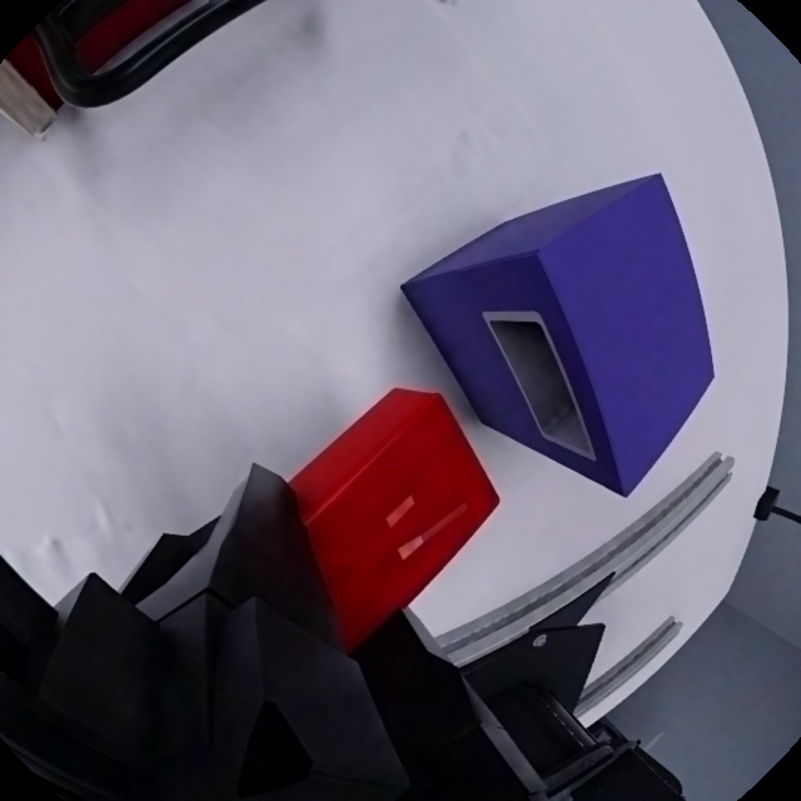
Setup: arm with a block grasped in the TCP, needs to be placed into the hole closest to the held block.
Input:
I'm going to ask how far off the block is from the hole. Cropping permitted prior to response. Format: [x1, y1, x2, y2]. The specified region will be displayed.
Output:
[190, 170, 630, 610]
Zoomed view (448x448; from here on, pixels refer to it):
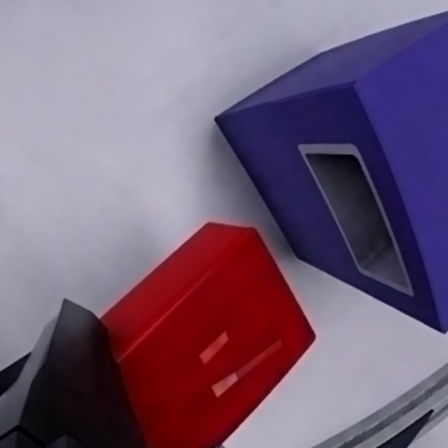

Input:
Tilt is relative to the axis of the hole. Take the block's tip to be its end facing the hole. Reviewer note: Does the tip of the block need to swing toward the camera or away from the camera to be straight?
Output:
The tip needs to swing 13° toward the camera.

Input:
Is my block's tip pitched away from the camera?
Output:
Yes.

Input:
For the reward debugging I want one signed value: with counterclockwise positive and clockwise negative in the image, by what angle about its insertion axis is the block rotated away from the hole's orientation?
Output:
-4°

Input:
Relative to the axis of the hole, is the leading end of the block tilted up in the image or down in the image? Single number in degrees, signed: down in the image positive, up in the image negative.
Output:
-7

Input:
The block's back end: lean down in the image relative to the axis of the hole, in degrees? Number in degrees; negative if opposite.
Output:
7
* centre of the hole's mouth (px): (359, 221)
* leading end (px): (267, 279)
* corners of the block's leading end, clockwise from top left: (211, 216), (259, 222), (319, 338), (272, 319)
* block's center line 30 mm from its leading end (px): (153, 391)
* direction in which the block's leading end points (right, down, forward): [0.70, -0.61, 0.37]
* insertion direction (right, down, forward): [0.79, -0.60, 0.14]
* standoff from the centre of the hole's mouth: 23.1 mm
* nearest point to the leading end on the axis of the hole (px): (277, 291)
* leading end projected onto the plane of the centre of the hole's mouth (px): (350, 210)
